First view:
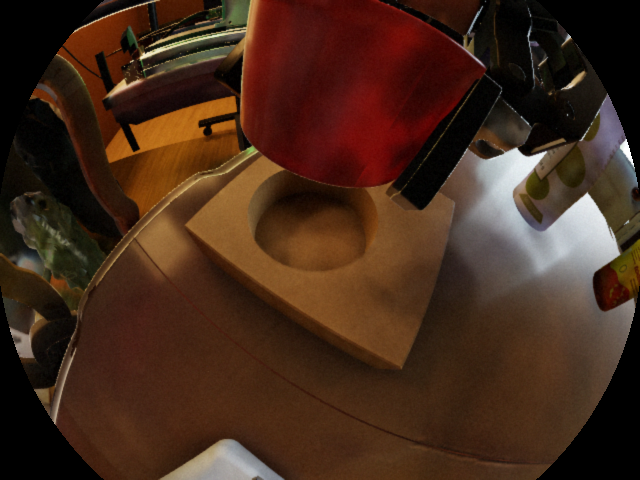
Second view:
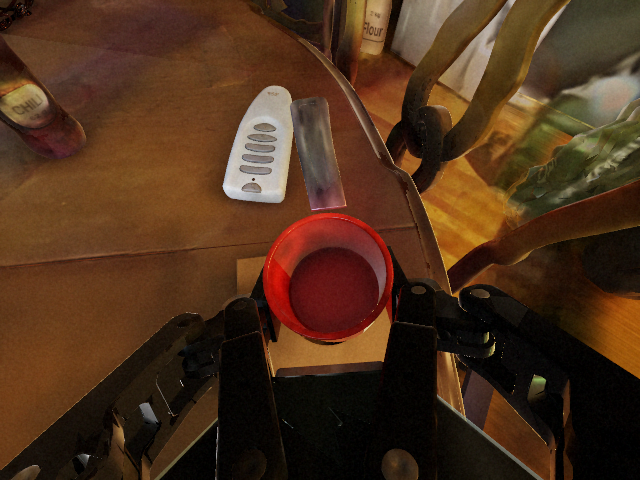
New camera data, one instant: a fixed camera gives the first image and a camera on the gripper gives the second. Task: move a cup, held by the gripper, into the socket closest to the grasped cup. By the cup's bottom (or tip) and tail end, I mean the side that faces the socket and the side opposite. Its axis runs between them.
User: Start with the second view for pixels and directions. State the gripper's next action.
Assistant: Tilt the cup's tail end 10 deg to the right and 4 deg toward the top of the picture, pivoting on its bottom. Move the cup 0.8 mm to the left and 3.5 mm toward the top of the picture. Then push it straight in.
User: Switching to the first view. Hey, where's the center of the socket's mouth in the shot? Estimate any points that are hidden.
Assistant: [314, 209]
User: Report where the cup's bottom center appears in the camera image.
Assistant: [329, 123]
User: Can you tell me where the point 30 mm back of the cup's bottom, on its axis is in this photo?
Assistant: [368, 26]
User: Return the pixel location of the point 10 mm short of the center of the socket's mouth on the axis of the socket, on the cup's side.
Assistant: [316, 191]
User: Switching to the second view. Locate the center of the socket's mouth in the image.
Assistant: [326, 301]
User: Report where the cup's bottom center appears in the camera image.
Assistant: [333, 290]
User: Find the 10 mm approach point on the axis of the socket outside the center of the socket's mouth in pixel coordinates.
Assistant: [327, 297]
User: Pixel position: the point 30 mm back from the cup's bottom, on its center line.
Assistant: [327, 274]
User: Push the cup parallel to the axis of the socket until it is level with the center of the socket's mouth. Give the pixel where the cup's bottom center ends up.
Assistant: [328, 307]
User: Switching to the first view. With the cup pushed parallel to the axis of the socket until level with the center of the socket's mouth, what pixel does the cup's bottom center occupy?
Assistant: [318, 202]
